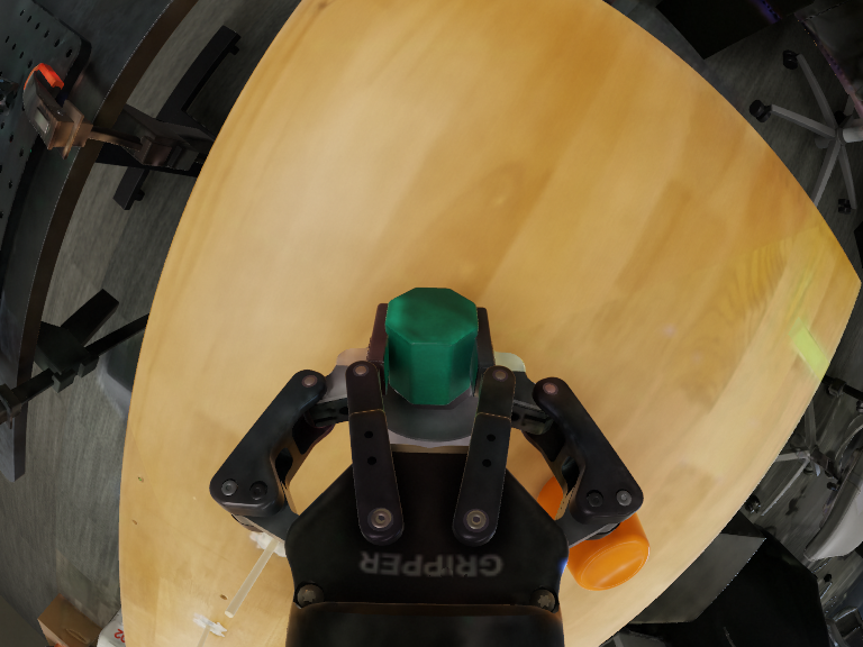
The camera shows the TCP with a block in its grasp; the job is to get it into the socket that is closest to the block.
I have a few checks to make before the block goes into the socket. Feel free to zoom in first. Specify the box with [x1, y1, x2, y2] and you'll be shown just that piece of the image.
[340, 310, 510, 480]
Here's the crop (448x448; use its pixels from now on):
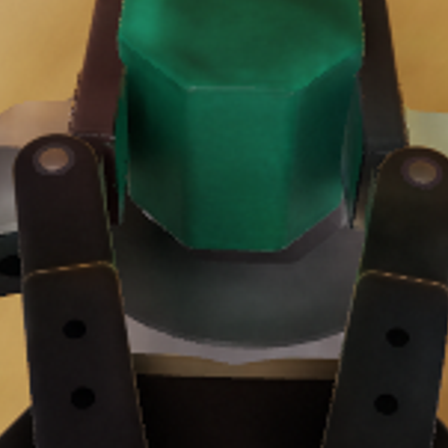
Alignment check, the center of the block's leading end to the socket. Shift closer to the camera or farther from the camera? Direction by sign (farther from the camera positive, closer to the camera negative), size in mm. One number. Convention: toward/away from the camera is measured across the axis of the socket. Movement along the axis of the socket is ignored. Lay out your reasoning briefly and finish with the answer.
Leading end at (236, 170), socket at (249, 180)
Gap along the axis ≈ 4.1 mm
Pushed straight in, it lands at (236, 186)
Its miss has a component of 5.8 px closer to the camera
Scale that way ≈ 3.99 px/mm
Offset = 5.8 / 3.99 = 1.5 mm
So: +1.5
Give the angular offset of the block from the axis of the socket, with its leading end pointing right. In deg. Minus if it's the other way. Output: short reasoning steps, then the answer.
Leading end at (236, 170)
30 mm back along its center line: (240, 43)
If it were straight, that would be at (239, 41)
The difference has a component of 1.5 px right
At about 6.23 px/mm, that's 1.5 / 6.23 = 0.2 mm
Its tail end leans asin(0.2 / 30) = 0° that way
So: 0
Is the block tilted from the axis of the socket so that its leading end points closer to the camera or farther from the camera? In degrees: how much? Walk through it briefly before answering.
If it were straight, the block would be seen about 44° from end-on
It's seen about 43° from end-on
Its tail end leans 44 - 43 = 1° closer to the camera, so its leading end points farther from the camera
So: 1° farther
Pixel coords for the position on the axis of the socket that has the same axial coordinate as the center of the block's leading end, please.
(249, 165)
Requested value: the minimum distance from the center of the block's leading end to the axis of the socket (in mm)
2.8
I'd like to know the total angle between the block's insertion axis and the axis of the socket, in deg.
1
